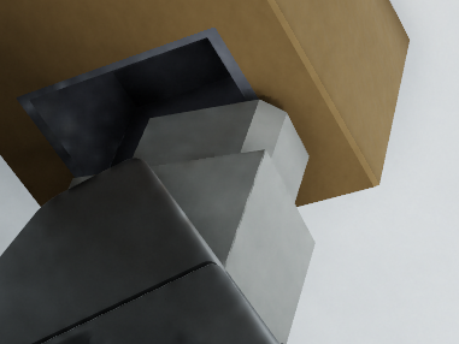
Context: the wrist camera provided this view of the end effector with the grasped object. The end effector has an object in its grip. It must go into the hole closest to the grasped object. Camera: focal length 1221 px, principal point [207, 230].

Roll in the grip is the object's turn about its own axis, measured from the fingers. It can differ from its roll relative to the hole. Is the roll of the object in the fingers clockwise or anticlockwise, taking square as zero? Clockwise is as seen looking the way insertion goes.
clockwise
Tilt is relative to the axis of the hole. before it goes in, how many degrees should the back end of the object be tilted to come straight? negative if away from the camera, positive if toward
+5°
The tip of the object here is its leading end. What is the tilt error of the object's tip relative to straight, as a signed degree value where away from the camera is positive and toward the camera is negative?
-5°
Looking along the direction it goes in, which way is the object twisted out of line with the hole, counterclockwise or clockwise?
It's twisted 6° clockwise out of line.
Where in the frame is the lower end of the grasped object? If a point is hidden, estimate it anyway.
[220, 138]
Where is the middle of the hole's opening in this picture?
[148, 120]
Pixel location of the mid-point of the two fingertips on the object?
[162, 250]
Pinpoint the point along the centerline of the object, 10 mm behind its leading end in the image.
[193, 209]
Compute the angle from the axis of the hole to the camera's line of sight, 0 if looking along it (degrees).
42°
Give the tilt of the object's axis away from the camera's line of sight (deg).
46°
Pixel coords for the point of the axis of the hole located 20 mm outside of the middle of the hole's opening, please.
[89, 255]
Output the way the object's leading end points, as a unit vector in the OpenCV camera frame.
[0.27, -0.72, 0.64]
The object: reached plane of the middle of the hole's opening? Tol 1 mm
yes
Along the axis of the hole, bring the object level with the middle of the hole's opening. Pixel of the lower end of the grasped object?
[222, 133]
